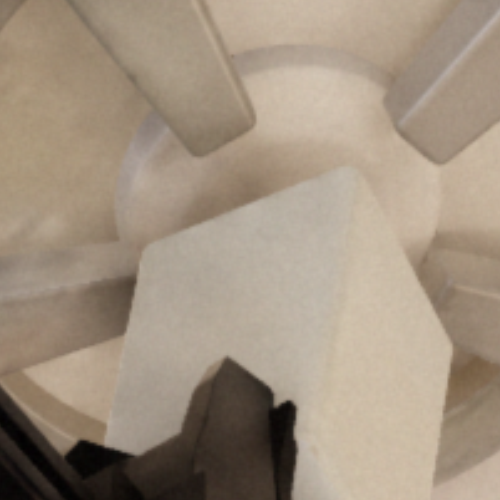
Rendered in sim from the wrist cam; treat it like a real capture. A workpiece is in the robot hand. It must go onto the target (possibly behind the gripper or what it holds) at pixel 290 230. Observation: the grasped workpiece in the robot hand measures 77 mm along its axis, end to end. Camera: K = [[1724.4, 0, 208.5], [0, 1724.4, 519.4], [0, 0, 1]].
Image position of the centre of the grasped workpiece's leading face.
(298, 300)
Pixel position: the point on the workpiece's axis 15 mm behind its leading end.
(287, 363)
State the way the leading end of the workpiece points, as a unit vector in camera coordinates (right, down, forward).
[0.14, -0.65, 0.75]
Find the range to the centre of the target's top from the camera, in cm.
25.8 cm
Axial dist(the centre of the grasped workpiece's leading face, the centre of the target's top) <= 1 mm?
no
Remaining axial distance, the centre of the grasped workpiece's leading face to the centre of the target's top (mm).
19 mm
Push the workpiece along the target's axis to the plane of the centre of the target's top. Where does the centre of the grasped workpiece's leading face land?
(273, 228)
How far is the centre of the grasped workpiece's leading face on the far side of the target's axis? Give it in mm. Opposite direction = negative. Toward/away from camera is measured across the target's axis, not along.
-1
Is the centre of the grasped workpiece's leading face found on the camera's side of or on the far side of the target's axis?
camera's side
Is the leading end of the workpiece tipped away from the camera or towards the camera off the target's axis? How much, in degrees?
6.4° away
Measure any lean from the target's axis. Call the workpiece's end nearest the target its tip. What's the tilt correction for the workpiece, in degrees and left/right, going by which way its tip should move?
15.9° left
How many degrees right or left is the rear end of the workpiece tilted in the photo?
15.9° left.
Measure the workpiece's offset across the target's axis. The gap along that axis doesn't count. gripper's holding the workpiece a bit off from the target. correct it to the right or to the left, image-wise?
to the right
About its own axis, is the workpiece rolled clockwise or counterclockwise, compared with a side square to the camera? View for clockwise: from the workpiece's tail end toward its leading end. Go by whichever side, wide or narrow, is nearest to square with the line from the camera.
counterclockwise
